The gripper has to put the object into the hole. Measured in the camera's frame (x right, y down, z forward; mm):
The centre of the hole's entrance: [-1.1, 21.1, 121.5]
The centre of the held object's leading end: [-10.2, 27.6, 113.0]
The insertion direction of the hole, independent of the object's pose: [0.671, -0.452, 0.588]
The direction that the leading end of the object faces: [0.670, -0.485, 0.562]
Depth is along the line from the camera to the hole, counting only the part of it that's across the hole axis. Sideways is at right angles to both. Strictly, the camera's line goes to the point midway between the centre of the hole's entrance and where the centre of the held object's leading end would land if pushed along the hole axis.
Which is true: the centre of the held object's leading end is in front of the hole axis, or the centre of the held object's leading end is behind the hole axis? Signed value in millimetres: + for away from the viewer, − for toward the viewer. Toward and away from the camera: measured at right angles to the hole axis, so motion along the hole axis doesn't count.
-0.2
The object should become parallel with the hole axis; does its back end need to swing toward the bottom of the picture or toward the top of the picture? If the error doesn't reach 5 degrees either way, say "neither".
neither
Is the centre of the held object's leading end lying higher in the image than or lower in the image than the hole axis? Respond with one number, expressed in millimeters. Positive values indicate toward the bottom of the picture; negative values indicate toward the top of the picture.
+0.3
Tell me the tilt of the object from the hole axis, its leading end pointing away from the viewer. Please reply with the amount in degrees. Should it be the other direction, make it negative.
-2
